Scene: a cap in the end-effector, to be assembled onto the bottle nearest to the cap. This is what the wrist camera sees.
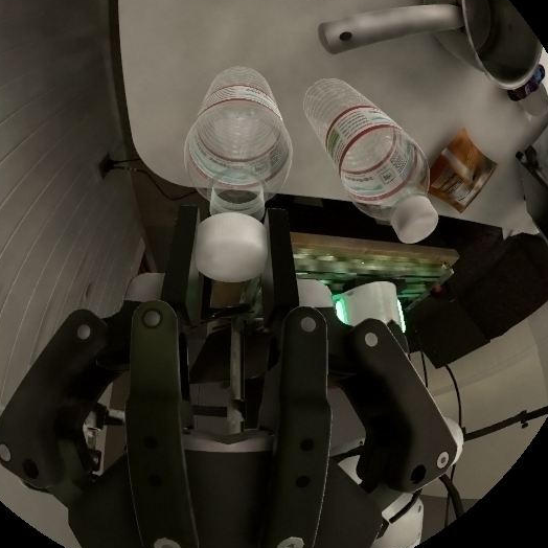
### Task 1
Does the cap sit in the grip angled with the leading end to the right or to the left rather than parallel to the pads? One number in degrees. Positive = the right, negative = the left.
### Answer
0
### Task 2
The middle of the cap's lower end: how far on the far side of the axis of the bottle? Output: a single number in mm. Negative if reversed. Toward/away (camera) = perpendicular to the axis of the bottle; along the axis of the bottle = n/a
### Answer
-2
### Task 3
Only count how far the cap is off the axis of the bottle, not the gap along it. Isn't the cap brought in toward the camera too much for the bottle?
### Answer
Yes
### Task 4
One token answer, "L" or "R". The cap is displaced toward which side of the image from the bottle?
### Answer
L
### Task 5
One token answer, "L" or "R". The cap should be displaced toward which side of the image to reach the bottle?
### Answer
R
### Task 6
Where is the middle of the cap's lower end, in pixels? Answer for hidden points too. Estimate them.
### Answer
(231, 239)
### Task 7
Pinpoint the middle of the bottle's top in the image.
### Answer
(237, 194)
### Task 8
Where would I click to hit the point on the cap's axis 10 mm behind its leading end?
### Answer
(230, 261)
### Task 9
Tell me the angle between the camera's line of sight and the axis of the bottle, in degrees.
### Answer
39
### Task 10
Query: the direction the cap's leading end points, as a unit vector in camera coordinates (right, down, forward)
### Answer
[0.00, -0.75, 0.67]
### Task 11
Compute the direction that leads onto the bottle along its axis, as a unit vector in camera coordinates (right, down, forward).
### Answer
[0.01, -0.75, 0.66]
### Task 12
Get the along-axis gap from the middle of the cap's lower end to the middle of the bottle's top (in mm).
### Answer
29
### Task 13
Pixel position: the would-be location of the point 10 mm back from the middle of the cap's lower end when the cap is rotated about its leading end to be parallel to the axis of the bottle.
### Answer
(230, 261)
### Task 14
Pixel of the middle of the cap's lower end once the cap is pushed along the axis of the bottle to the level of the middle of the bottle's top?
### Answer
(233, 191)
